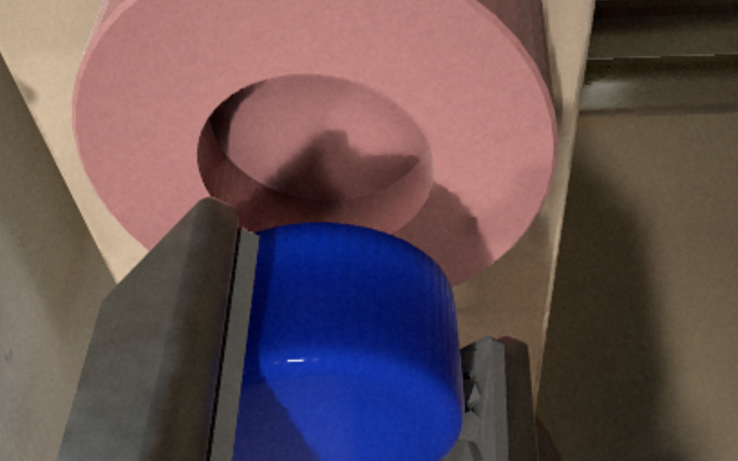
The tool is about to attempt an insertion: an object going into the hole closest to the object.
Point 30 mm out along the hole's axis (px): (297, 353)
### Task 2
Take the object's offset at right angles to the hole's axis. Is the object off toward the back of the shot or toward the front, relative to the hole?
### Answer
Toward the front
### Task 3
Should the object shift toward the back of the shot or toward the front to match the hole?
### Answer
Toward the back
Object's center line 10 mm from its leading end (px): (321, 384)
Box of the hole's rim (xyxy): [197, 74, 433, 249]
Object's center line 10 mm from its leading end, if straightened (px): (315, 384)
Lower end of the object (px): (321, 312)
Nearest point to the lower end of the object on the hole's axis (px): (300, 321)
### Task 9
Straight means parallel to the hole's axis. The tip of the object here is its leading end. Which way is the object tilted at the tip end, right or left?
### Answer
Left
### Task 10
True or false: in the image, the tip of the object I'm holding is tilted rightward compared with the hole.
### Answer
False
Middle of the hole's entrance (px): (315, 171)
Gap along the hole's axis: 2.5 cm
